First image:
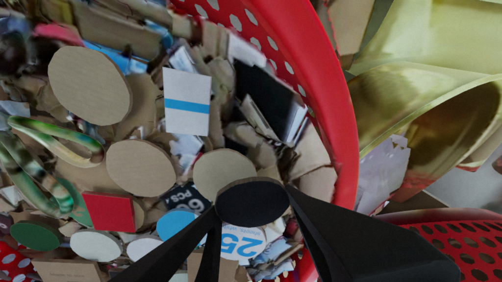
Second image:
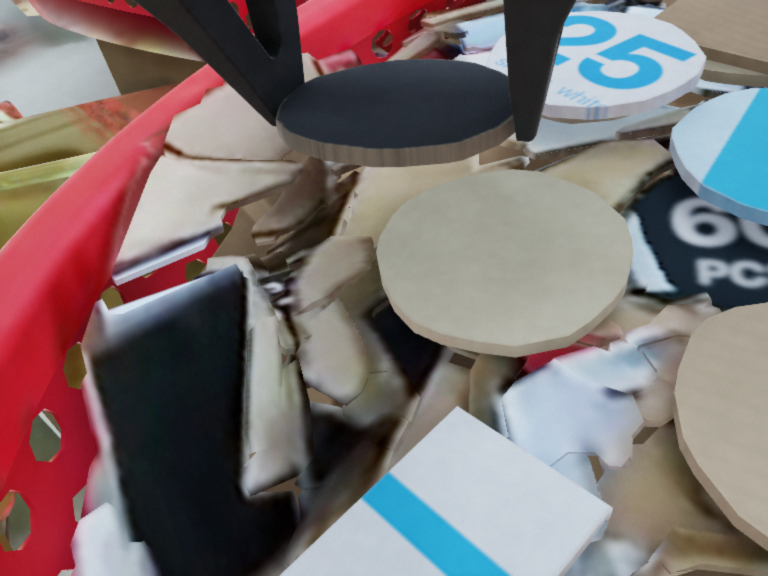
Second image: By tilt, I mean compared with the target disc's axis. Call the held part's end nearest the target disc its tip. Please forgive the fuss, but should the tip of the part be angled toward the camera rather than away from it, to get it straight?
No
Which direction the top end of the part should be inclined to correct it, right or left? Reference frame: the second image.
It should be inclined to the left.
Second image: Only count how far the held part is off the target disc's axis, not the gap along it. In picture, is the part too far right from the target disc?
No
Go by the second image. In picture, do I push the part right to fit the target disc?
Yes
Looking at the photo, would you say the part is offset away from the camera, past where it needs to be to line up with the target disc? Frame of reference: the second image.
Yes
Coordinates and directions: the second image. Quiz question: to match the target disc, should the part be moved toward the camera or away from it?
Toward it
